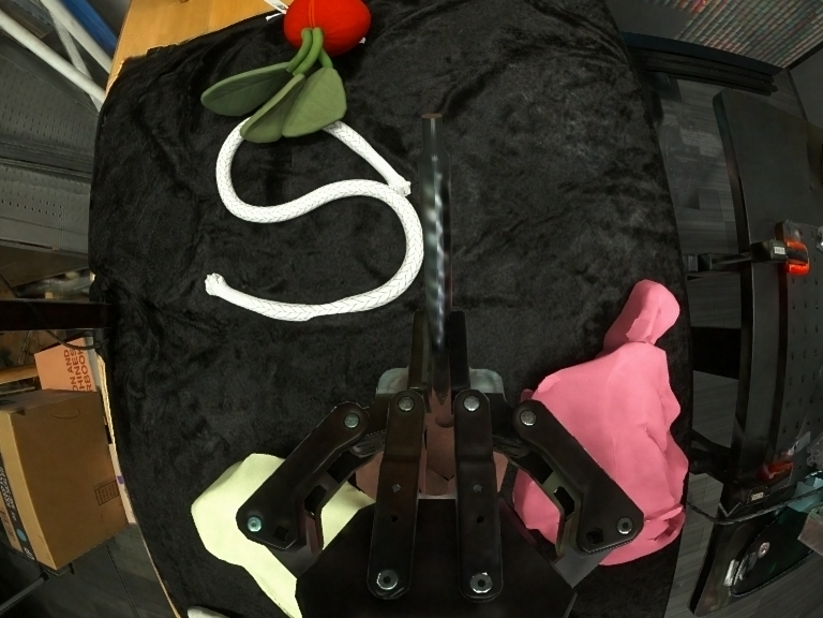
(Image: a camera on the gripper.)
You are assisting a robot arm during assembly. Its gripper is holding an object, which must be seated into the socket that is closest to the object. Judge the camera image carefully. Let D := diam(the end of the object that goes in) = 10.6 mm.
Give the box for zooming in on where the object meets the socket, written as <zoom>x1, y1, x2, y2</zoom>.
<zoom>370, 320, 520, 470</zoom>
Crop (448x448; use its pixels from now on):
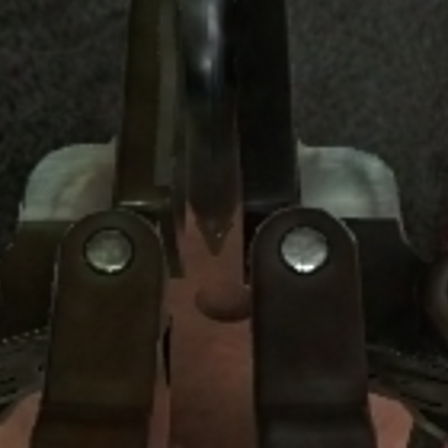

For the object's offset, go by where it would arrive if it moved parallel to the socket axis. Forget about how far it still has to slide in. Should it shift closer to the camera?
No

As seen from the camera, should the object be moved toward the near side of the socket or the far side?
far

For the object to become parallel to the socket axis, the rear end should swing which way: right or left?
right

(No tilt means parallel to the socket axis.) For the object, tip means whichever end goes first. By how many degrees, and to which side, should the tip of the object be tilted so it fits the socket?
4° to the left

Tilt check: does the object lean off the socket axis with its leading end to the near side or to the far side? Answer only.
far side

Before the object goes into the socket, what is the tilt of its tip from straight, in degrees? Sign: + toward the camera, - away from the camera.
-21°
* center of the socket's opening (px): (226, 302)
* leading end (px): (215, 251)
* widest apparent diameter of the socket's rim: 65 px
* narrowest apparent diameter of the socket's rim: 40 px
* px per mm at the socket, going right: 5.4
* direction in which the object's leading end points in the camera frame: [0.07, 0.73, 0.68]
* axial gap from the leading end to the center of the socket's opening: 14.5 mm
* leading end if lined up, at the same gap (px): (233, 239)
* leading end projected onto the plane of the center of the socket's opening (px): (208, 313)
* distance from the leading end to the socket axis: 5.1 mm
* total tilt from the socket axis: 21°
